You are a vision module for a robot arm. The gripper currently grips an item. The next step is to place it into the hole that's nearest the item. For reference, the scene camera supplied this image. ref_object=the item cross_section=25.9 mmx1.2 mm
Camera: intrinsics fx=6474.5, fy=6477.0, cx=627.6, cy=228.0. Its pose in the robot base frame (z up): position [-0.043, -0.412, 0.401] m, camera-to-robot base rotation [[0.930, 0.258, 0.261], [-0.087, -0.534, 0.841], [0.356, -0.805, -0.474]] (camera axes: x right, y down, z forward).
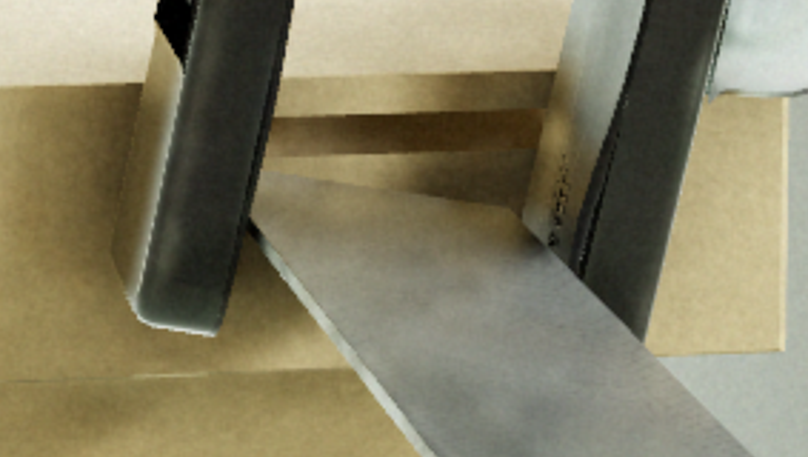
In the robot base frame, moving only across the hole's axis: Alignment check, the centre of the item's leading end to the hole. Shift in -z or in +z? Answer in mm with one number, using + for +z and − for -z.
5.1
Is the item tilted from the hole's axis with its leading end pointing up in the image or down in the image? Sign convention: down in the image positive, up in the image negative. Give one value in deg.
0.7
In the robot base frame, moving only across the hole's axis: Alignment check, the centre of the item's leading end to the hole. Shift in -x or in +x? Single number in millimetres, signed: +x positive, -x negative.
2.4
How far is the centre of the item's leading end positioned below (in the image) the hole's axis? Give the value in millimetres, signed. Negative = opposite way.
4.5
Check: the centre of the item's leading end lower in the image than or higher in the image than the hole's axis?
Lower
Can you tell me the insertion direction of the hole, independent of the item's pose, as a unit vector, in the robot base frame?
[0.00, 0.93, -0.36]
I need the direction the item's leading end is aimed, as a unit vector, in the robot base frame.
[0.01, 0.93, -0.37]
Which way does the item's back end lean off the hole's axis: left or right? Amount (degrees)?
Left, 0.3°
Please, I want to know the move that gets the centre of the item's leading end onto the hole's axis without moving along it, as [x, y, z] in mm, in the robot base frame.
[2.4, 2.0, 5.1]
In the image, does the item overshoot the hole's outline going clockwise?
Yes.
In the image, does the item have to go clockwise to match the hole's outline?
No.
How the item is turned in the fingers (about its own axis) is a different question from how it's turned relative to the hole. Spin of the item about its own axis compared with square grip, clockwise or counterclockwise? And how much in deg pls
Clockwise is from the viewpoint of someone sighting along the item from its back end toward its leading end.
Counterclockwise, 1.4°
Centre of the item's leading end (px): (357, 191)
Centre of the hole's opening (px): (401, 133)
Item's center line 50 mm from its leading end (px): (467, 316)
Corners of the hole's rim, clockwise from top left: (232, 118), (568, 107), (568, 148), (232, 159)
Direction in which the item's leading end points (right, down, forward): [-0.21, -0.19, 0.96]
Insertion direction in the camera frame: [-0.21, -0.21, 0.96]
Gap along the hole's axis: 1.1 mm
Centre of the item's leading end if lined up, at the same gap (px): (403, 135)
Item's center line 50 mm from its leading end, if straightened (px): (470, 324)
